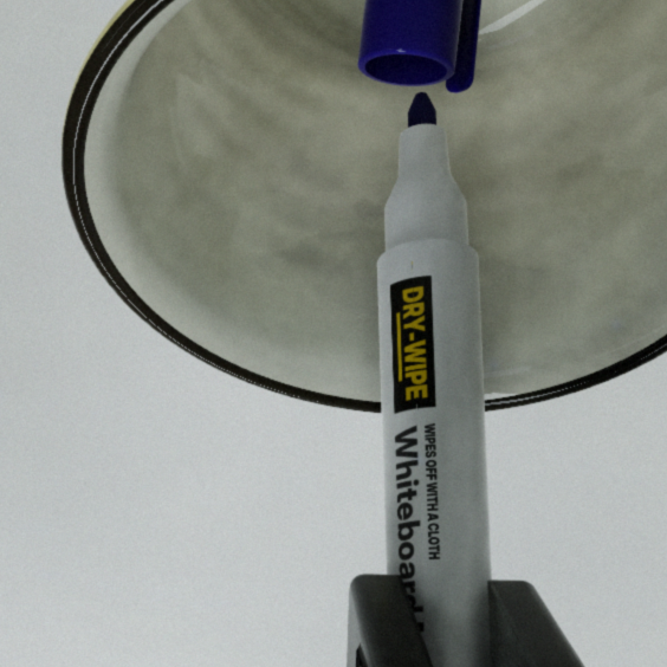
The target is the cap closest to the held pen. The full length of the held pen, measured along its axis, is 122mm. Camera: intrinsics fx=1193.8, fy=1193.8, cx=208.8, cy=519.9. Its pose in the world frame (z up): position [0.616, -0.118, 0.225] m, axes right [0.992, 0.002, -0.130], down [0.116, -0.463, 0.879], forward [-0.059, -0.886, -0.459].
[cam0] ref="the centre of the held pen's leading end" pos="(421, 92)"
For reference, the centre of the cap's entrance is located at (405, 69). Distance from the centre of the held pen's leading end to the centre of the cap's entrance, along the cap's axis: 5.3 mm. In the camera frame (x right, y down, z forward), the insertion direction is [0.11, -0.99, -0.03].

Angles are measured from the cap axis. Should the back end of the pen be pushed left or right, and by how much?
Left, 8°
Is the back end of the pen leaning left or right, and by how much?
Right, 8°
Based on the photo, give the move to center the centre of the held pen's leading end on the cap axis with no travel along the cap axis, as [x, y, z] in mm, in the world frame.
[-2.5, -4.5, -2.5]
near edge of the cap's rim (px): (407, 54)
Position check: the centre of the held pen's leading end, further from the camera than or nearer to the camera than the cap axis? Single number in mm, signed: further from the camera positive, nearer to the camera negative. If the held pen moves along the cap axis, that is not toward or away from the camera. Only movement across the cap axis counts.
-5.0
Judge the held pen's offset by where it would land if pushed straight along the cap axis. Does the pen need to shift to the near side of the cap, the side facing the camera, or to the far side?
far
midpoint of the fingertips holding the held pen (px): (435, 639)
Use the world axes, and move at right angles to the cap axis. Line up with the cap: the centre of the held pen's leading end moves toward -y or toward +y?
-y
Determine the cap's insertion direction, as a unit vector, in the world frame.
[0.00, 0.49, -0.87]
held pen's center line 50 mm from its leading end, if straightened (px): (383, 409)
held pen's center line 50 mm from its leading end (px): (432, 395)
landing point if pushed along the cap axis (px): (425, 59)
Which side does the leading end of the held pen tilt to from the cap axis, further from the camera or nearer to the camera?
further
